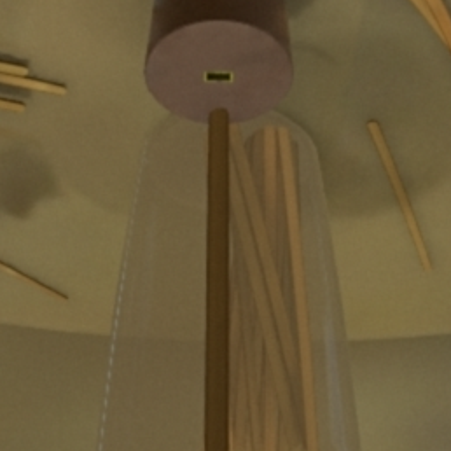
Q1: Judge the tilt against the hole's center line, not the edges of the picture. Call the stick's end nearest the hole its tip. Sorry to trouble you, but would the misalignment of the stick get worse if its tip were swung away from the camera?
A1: No

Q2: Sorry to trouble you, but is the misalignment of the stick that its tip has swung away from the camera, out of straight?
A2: No

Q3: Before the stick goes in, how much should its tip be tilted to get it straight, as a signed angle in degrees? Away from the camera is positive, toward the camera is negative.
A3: +5.2°

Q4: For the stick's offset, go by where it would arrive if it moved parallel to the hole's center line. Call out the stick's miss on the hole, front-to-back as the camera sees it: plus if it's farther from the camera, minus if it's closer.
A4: -3.7 mm

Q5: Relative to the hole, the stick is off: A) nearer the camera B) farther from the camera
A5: A
